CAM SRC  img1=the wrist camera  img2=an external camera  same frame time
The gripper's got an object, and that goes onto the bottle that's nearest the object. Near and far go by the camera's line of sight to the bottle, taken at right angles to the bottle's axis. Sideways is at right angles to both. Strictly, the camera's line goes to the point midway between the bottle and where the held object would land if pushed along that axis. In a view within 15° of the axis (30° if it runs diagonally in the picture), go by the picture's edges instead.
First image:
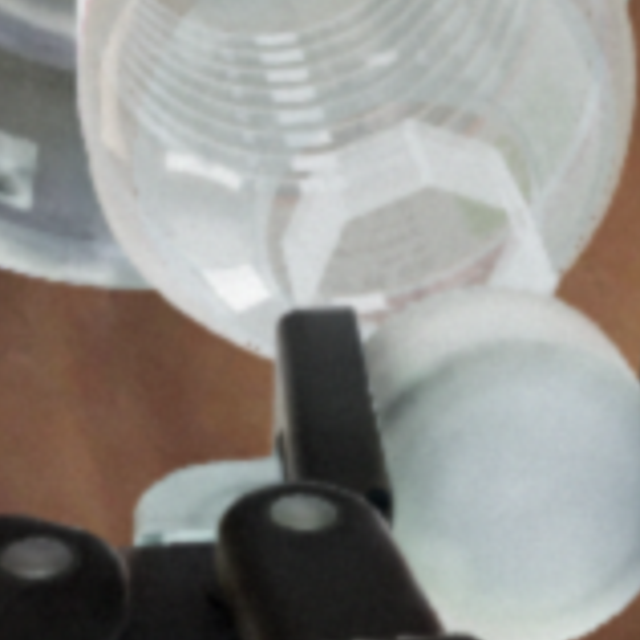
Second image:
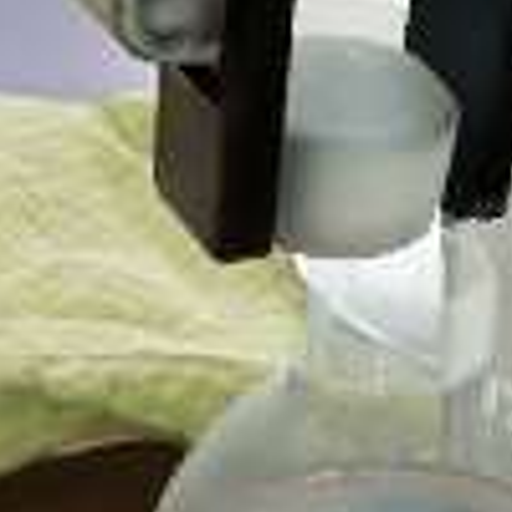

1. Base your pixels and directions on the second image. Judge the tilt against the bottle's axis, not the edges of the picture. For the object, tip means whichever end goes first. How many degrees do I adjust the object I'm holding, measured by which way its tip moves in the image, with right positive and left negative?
7°

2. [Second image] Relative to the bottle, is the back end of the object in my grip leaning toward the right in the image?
Yes

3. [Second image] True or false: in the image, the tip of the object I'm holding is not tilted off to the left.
False

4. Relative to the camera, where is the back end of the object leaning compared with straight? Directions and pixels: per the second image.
Toward the camera

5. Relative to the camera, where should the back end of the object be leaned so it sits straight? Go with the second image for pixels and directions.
Away from the camera

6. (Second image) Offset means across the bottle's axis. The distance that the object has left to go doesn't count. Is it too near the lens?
No

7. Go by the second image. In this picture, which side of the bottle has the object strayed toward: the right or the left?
It has strayed toward the left.

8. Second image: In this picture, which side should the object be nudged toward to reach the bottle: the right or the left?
It should be nudged toward the right.

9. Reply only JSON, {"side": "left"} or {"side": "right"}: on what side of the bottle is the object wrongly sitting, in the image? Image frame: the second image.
{"side": "left"}
